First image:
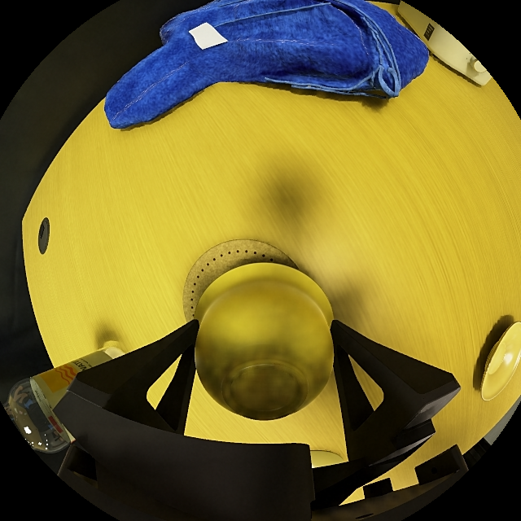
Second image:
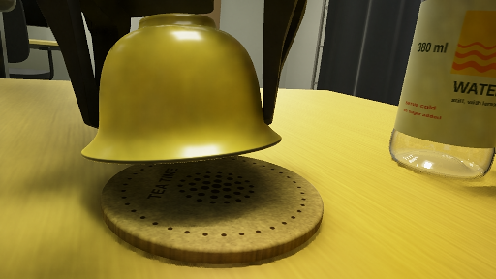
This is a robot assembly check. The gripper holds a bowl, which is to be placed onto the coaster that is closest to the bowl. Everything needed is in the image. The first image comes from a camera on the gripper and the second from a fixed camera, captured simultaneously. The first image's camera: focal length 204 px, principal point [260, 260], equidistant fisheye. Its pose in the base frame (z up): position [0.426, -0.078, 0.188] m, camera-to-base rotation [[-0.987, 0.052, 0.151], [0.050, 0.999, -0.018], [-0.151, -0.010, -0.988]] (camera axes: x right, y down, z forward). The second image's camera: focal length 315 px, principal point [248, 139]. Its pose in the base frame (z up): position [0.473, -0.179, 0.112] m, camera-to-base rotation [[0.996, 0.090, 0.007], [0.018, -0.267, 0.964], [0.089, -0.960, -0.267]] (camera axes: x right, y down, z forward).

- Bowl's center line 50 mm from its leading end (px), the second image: [179, 36]
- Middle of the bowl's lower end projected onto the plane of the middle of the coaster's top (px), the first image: [266, 326]
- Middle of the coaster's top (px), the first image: [241, 307]
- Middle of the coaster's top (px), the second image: [216, 186]

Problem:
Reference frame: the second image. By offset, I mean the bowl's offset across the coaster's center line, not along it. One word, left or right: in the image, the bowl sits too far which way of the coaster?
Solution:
left

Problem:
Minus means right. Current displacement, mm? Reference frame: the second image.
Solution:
14.6 mm
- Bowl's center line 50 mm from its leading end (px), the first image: [263, 384]
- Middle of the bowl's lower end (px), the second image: [187, 144]

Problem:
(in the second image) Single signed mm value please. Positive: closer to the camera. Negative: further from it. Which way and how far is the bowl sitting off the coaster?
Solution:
-16.6
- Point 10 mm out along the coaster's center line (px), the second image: [218, 165]
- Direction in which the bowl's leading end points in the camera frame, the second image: [0.04, 0.99, 0.15]
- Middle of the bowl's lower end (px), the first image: [263, 333]
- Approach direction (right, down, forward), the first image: [0.15, 0.01, 0.99]
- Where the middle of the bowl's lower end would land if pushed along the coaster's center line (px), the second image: [186, 171]

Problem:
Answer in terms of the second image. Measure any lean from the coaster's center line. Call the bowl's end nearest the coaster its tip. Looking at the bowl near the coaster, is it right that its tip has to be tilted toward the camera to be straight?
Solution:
No

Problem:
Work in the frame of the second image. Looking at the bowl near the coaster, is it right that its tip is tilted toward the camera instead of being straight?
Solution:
Yes
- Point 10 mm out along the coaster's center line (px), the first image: [238, 310]

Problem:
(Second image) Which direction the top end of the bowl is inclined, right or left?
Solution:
It is inclined to the left.

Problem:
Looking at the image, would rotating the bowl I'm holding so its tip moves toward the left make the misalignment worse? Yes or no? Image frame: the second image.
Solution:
No
